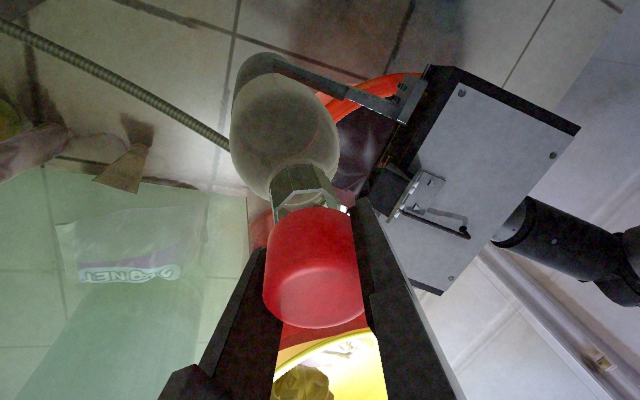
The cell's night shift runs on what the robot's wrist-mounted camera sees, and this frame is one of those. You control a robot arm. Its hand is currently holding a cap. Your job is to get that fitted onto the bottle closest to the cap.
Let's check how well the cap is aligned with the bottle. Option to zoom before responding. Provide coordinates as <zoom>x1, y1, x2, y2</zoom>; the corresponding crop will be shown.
<zoom>170, 150, 370, 350</zoom>
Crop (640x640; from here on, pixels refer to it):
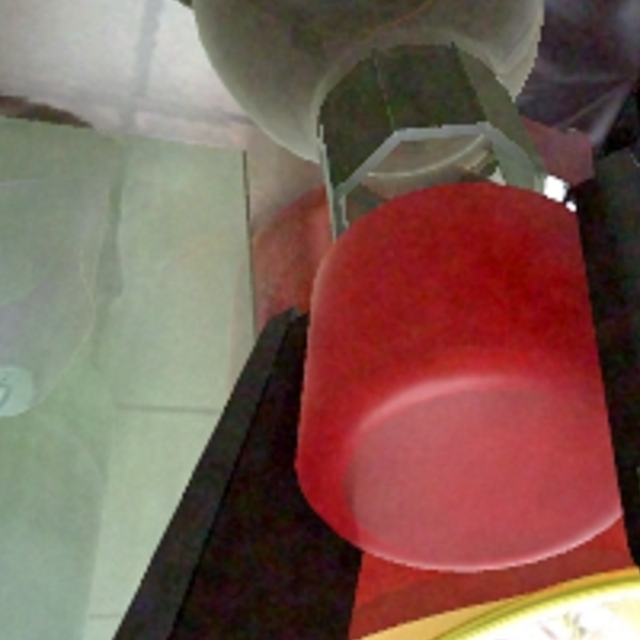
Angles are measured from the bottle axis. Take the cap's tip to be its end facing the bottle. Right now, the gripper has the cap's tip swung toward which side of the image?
Right
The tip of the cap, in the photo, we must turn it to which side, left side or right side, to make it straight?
left
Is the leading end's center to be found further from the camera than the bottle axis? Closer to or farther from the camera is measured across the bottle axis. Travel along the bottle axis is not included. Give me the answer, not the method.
yes
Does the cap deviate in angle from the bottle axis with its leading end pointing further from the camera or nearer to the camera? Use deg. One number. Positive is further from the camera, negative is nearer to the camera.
-1
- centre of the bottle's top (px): [441, 218]
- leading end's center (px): [465, 291]
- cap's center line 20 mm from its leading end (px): [481, 452]
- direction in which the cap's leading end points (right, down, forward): [-0.08, -0.58, 0.81]
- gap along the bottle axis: 11 mm
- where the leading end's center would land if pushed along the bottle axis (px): [445, 228]
